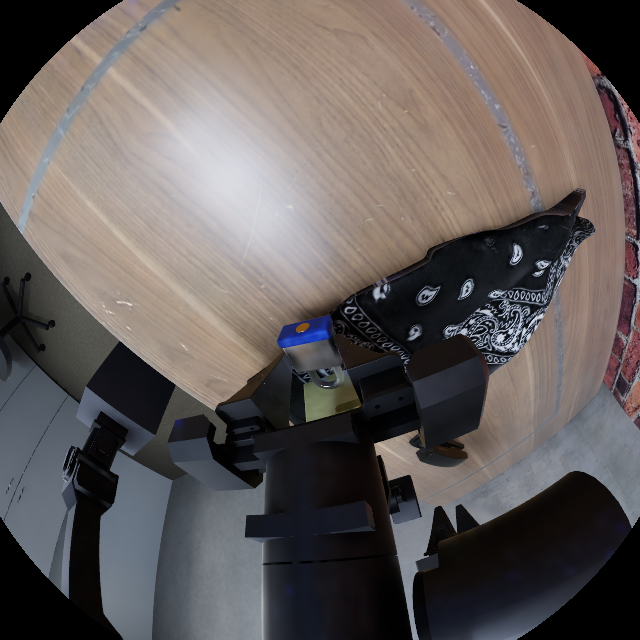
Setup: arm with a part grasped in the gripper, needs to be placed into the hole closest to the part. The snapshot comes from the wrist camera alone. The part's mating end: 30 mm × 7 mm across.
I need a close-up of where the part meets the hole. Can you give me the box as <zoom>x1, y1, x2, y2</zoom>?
<zoom>250, 310, 380, 440</zoom>
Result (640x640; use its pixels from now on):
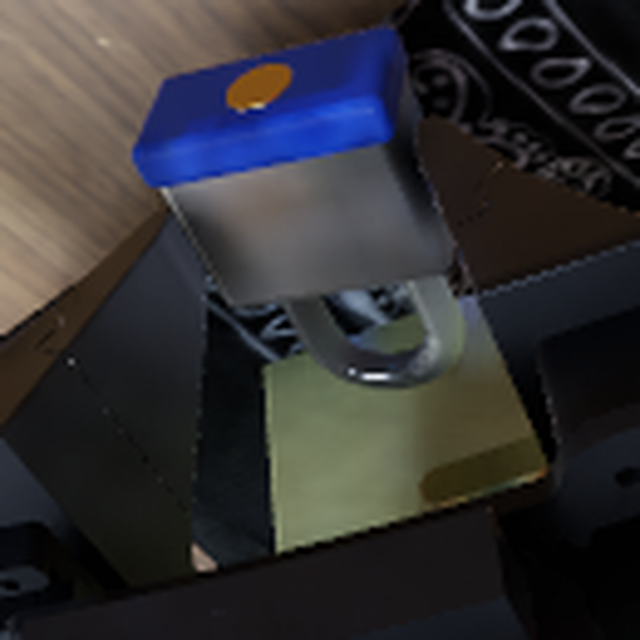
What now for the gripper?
Roll the part 14° counterclockwise, as seen from its rear end. Move the part 8 mm right and 12 mm toward the camera. Then push it straight in.
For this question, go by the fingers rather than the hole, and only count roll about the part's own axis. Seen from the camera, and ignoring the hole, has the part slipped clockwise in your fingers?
Yes
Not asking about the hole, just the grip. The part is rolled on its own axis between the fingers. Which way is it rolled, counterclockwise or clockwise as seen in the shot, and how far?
Clockwise, 12°
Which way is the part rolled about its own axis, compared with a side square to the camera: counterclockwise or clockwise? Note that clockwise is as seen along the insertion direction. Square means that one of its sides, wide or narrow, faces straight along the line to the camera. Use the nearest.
clockwise
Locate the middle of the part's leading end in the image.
(408, 382)
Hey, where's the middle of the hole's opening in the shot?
(498, 465)
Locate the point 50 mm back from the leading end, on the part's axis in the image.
(308, 185)
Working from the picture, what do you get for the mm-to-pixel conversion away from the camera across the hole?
4.0
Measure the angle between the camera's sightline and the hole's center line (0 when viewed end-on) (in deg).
40°
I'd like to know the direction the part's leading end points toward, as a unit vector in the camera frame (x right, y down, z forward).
[0.35, 0.79, 0.49]
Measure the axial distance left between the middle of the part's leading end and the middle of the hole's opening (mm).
19 mm
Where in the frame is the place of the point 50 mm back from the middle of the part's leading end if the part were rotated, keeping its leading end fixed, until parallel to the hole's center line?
(304, 188)
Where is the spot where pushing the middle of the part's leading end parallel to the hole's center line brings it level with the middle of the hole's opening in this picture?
(440, 441)
